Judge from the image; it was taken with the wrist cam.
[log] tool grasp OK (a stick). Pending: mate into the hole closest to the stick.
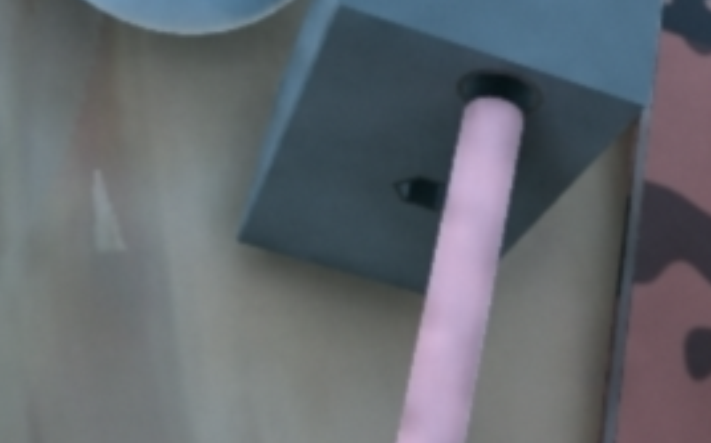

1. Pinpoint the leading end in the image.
(496, 104)
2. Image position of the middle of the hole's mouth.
(499, 93)
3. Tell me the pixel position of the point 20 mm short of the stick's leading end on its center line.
(468, 245)
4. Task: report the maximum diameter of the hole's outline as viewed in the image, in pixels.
71
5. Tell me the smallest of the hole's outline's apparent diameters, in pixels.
38
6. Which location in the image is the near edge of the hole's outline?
(503, 74)
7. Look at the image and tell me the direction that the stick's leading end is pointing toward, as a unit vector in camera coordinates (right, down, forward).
[0.18, -0.94, 0.29]
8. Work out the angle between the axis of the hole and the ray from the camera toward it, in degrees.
58
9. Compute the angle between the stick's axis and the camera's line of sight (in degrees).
69
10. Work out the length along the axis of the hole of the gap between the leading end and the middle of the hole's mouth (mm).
2
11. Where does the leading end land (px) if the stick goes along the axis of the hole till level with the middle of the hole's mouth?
(497, 94)
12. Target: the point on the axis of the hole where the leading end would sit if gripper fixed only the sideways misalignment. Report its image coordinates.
(497, 103)
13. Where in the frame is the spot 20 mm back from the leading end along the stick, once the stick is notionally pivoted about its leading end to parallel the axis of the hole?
(472, 235)
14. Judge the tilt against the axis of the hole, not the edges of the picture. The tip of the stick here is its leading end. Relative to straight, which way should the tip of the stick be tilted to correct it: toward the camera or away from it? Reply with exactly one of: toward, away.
away
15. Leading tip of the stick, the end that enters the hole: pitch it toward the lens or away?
Away
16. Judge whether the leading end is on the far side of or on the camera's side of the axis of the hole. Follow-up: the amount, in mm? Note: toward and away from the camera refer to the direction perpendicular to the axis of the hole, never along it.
0 mm
